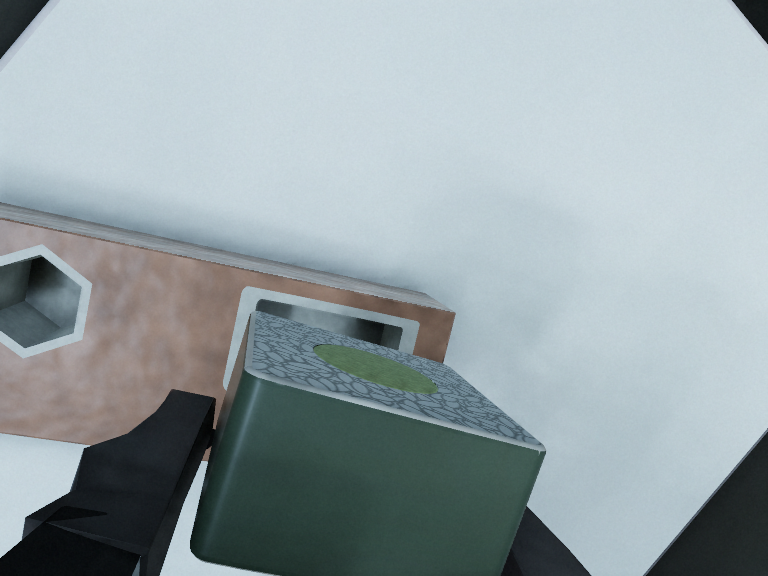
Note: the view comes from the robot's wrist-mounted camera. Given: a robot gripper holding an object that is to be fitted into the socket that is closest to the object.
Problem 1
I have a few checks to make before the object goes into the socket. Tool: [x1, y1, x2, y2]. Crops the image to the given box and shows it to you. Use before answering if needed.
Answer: [90, 116, 550, 576]
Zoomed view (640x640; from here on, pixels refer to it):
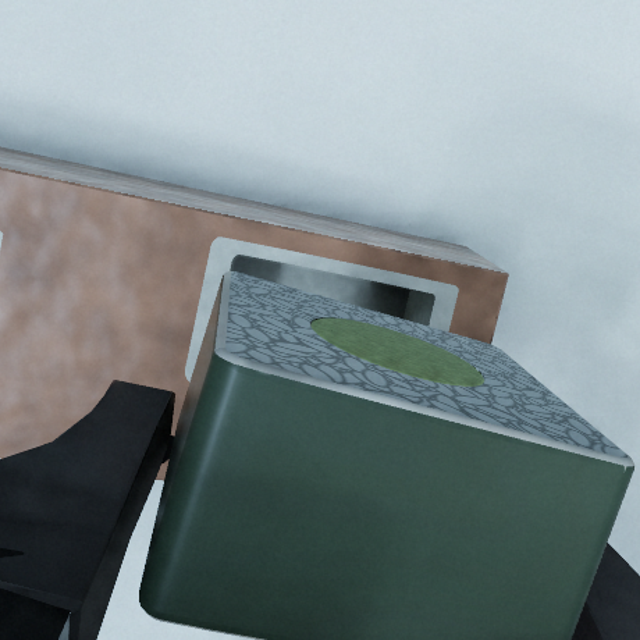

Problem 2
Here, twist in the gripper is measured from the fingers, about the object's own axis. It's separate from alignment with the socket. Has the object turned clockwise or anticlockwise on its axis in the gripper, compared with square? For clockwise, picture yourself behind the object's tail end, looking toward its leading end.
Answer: clockwise

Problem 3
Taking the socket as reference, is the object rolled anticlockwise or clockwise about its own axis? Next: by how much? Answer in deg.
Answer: 5.0° clockwise

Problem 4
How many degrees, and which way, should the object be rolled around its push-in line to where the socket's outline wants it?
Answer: 5.0° counterclockwise.

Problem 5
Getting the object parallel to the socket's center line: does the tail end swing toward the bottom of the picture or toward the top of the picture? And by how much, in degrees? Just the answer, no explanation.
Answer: 0.6° up

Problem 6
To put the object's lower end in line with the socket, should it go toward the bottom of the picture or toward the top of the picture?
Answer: down

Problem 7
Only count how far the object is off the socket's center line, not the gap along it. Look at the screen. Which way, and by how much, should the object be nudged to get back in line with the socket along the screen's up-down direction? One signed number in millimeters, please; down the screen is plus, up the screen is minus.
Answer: +6 mm

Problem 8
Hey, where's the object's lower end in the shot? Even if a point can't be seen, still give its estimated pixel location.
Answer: (343, 382)

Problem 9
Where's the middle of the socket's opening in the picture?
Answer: (324, 332)

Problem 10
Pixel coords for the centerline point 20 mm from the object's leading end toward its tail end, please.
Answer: (364, 448)

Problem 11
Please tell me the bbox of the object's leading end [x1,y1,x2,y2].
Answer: [178, 267, 499, 485]

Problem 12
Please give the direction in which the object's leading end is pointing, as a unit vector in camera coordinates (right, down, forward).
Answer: [-0.18, -0.16, 0.97]

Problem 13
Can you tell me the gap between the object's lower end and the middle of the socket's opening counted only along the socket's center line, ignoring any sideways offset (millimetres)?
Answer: 47

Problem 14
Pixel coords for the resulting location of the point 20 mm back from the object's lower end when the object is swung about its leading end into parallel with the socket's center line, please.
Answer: (363, 446)

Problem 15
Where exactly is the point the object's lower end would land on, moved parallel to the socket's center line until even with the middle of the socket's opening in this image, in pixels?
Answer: (319, 298)

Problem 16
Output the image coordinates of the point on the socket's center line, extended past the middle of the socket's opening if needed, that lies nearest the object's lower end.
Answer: (351, 430)
